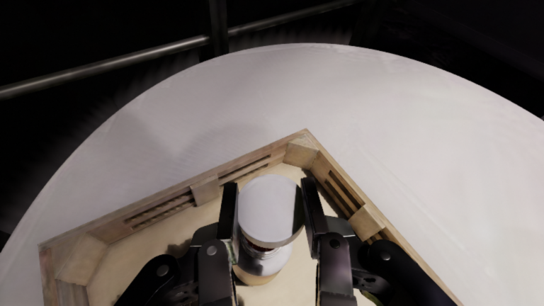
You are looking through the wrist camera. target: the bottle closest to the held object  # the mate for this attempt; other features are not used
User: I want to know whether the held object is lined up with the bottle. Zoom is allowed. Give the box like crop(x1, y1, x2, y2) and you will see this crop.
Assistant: crop(180, 136, 350, 306)
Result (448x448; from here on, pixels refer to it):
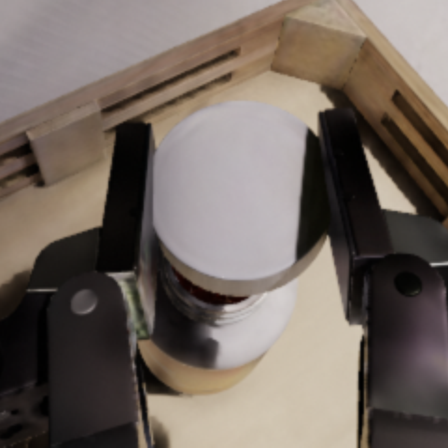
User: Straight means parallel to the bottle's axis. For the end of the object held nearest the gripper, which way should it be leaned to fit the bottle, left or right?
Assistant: right
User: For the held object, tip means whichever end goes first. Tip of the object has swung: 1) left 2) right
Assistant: 2
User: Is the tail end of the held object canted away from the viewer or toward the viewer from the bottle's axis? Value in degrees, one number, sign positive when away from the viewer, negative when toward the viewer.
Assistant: -2
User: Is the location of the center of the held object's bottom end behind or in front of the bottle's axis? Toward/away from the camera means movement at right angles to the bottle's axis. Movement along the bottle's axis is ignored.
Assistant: in front
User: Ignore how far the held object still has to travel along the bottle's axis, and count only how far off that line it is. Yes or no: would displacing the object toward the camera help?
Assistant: No
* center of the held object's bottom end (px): x=241, y=202
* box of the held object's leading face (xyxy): [152, 122, 331, 296]
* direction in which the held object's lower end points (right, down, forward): [0.03, 0.58, 0.81]
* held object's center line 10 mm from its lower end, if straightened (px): x=246, y=184
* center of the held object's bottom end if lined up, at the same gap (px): x=242, y=174
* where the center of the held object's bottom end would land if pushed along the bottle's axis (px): x=220, y=273
